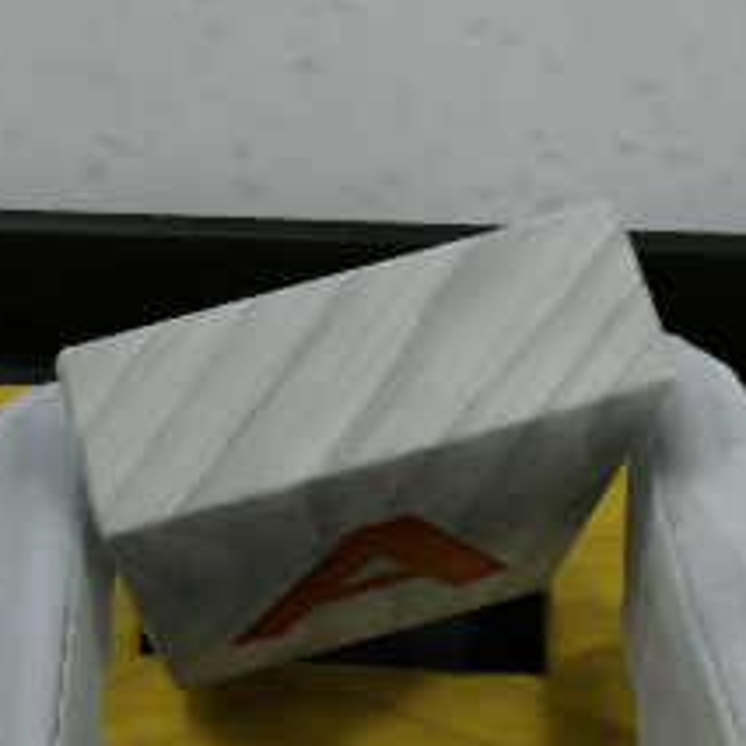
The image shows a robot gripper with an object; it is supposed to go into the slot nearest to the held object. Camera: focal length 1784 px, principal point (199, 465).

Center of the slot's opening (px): (343, 590)
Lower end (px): (343, 575)
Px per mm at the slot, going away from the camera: 10.3
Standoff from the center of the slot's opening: 4.1 mm
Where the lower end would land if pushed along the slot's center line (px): (343, 594)
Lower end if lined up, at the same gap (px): (344, 571)

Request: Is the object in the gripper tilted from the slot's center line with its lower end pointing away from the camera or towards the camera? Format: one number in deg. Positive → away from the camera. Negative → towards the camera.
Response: 12

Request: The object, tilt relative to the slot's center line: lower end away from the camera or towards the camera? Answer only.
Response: Away

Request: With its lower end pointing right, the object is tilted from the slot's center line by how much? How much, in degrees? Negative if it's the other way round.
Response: -1

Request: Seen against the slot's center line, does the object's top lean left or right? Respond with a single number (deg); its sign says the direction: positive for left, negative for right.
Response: -1

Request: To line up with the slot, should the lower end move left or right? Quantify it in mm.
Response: 0.0 mm

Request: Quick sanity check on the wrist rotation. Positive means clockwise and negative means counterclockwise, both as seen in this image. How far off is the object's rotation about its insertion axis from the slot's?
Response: -19°

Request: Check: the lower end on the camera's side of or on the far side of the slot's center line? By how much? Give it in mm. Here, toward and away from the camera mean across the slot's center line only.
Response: Camera's side, 0.4 mm

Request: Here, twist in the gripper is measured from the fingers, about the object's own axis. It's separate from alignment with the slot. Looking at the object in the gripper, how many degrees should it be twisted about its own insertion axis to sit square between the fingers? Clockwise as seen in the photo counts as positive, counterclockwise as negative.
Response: 15°

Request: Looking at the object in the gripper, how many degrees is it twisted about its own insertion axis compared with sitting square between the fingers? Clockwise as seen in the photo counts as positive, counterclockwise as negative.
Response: -15°
